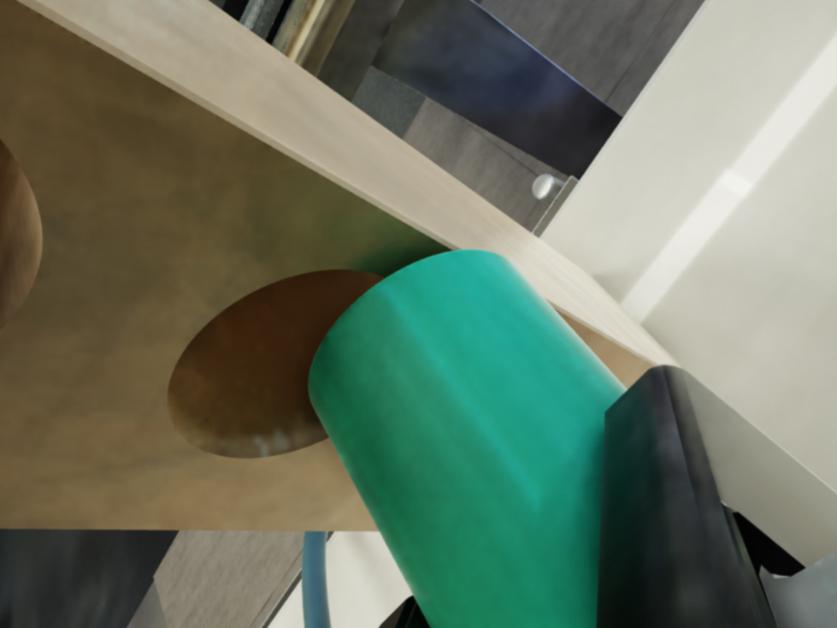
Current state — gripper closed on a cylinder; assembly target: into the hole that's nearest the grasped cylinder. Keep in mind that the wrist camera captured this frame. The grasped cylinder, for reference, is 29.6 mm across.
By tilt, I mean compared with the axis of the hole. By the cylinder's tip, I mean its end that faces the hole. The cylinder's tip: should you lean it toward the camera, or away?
away
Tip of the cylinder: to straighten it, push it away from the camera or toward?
Away
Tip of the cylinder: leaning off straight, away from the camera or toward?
Toward
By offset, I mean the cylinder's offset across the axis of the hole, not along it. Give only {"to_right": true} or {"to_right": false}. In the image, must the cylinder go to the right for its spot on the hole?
{"to_right": false}
